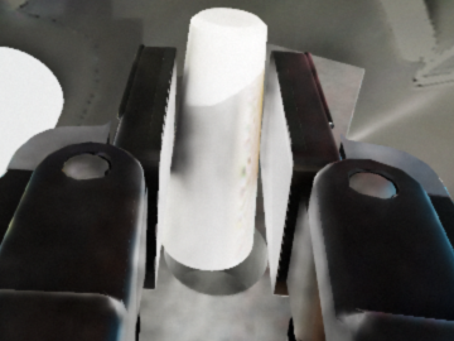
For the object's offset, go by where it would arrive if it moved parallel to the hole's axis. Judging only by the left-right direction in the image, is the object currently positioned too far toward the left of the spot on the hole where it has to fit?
Yes
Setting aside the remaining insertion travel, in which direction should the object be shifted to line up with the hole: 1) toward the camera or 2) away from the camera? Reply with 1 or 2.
2
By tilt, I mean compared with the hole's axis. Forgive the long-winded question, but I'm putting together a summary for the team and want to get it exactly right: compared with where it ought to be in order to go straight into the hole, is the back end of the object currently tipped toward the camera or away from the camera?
Away
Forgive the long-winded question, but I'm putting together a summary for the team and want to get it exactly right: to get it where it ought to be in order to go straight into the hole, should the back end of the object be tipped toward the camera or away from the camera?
Toward
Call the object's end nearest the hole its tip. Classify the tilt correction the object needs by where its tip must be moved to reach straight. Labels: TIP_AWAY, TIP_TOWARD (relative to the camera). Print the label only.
TIP_AWAY
